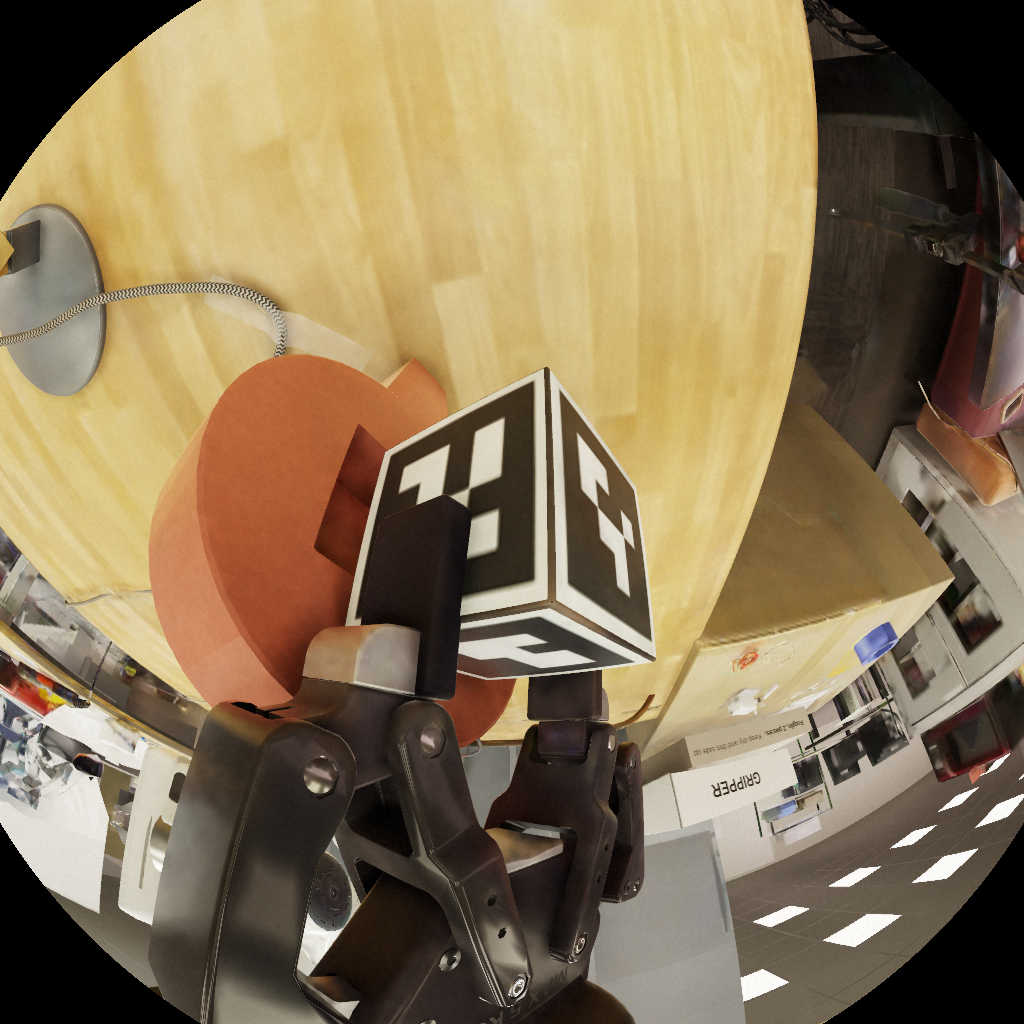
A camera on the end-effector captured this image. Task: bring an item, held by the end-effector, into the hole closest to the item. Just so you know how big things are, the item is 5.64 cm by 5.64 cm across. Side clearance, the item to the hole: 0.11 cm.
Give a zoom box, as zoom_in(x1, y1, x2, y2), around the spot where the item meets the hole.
zoom_in(70, 260, 680, 870)
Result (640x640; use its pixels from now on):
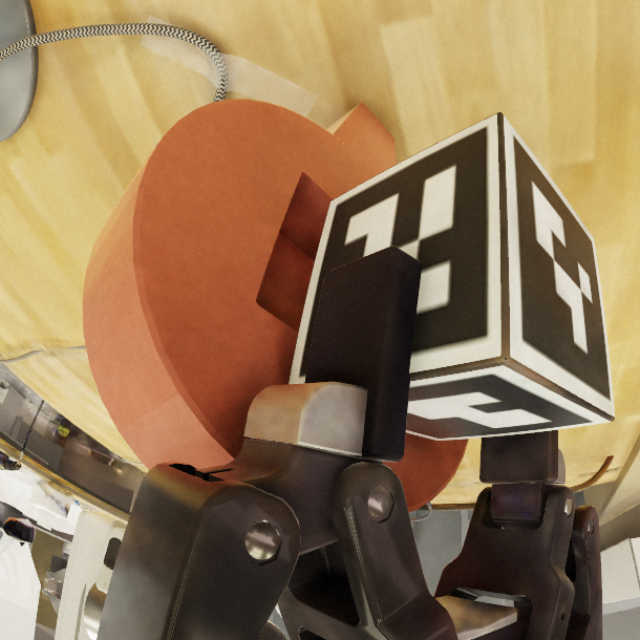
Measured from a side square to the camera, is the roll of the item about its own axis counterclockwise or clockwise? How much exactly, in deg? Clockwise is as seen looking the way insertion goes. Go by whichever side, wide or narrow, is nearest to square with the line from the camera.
clockwise, 32 degrees
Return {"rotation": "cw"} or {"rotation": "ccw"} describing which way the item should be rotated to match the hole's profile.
{"rotation": "cw"}
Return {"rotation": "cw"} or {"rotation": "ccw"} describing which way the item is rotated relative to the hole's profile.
{"rotation": "ccw"}
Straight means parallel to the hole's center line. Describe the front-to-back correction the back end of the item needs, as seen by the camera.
Leaning away from the camera
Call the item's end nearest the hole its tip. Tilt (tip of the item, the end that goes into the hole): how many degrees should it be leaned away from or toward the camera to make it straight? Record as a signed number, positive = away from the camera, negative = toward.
-11°
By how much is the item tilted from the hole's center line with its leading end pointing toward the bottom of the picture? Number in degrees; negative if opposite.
-8
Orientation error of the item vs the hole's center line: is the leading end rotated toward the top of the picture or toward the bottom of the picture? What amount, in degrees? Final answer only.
up, 8 degrees
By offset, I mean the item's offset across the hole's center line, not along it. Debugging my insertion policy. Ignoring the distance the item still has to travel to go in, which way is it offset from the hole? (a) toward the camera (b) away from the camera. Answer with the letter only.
a
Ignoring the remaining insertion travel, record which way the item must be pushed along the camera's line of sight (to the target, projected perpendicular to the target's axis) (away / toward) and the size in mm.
Away, 8.4 mm
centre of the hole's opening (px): x=350, y=282
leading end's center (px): x=383, y=328
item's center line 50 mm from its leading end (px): x=541, y=284
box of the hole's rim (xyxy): [255, 170, 409, 401]
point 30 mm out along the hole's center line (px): x=426, y=237
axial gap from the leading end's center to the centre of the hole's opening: 7.9 mm
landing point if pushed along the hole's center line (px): x=363, y=338
